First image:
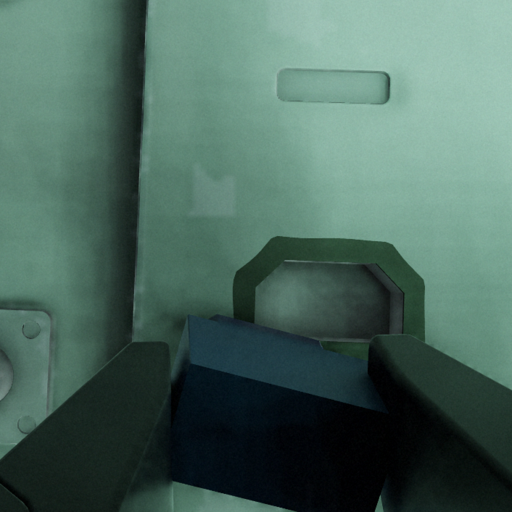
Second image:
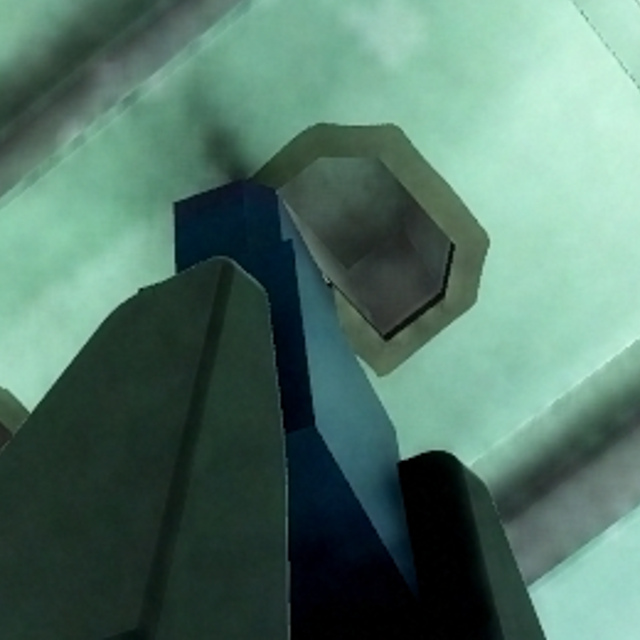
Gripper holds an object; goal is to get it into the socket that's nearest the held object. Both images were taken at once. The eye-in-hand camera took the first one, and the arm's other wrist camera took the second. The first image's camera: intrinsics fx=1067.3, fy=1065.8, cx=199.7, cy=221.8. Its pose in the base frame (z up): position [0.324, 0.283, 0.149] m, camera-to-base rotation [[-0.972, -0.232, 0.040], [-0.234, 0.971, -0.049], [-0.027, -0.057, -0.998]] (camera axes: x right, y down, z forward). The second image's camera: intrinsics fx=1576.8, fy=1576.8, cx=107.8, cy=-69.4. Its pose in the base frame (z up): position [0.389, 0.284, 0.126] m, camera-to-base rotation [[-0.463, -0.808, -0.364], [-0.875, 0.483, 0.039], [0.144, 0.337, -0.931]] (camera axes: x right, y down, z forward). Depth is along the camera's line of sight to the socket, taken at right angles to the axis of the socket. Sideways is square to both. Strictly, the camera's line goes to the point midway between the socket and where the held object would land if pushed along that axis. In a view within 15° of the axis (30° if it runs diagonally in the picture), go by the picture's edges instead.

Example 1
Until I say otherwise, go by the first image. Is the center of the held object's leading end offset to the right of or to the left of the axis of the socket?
Left
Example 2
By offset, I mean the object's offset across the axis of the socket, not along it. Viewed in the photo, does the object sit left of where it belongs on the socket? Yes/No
Yes
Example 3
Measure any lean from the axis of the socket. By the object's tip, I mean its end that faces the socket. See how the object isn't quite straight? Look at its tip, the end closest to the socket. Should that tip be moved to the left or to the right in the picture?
Right
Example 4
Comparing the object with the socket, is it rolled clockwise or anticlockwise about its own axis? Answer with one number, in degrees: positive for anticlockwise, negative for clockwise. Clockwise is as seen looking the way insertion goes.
-11
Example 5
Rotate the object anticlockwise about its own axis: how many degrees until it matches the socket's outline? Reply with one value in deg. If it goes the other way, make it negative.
+11
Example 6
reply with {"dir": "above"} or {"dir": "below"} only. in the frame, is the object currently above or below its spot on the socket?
{"dir": "below"}
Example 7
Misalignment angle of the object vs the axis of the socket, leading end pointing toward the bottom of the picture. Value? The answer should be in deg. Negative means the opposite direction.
-15
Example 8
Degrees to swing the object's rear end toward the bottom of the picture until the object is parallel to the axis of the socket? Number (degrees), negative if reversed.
-15
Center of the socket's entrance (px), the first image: x=331, y=301
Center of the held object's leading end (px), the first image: x=259, y=357
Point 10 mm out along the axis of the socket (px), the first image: x=339, y=302
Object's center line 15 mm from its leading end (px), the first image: x=270, y=403
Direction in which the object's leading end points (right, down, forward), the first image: [-0.02, -0.20, 0.98]
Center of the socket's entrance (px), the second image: x=372, y=240
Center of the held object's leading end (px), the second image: x=260, y=260
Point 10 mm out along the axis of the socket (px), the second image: x=411, y=307
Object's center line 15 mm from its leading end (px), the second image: x=275, y=410
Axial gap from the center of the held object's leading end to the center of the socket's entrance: 5.6 mm
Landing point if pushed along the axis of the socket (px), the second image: x=244, y=223
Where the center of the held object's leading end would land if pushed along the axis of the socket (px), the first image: x=257, y=354
